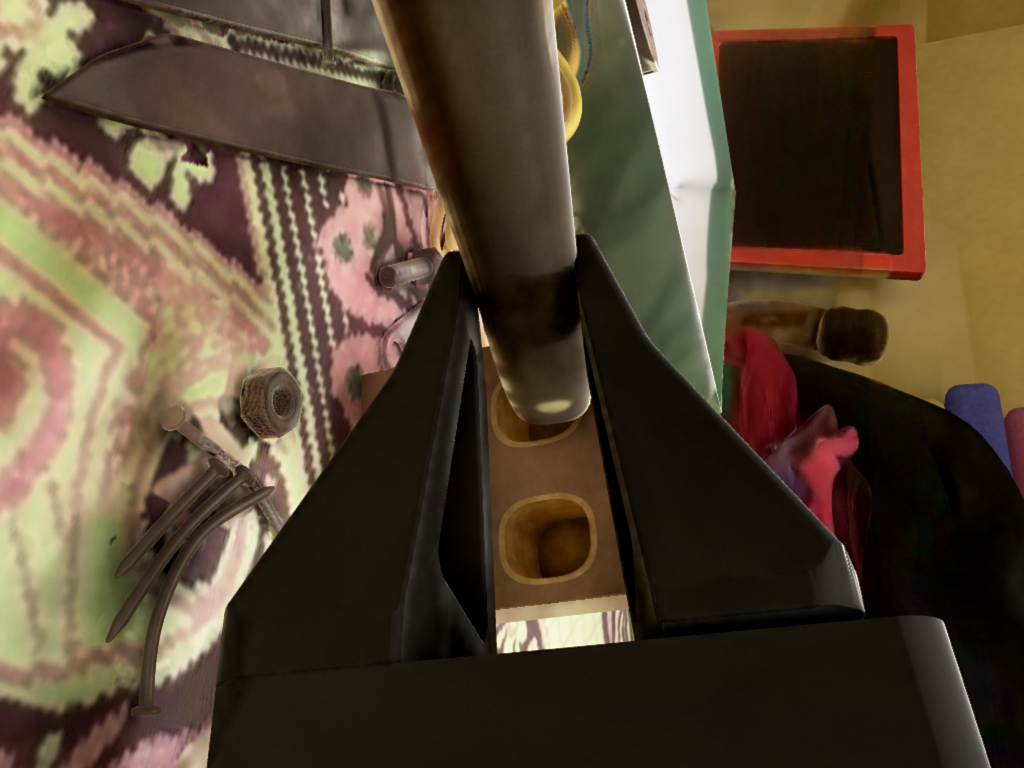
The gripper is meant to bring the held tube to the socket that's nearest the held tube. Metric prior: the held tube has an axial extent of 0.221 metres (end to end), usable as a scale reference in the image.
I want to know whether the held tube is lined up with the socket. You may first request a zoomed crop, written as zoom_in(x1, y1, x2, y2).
zoom_in(330, 190, 680, 540)
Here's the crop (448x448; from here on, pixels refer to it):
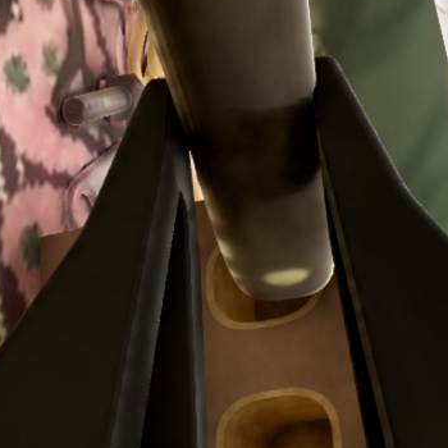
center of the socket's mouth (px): (263,275)
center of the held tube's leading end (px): (283,261)
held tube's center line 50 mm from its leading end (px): (256,140)
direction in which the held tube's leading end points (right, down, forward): [0.12, 0.35, 0.93]
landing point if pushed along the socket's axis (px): (288,266)
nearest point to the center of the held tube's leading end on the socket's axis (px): (257,270)
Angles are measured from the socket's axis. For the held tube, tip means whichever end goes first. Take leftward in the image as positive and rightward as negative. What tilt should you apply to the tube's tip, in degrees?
-15.2°
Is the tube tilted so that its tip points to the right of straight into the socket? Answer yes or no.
no
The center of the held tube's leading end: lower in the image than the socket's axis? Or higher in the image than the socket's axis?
higher
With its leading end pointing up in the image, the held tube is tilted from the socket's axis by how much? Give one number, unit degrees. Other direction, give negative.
-0.4
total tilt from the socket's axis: 15.2 deg
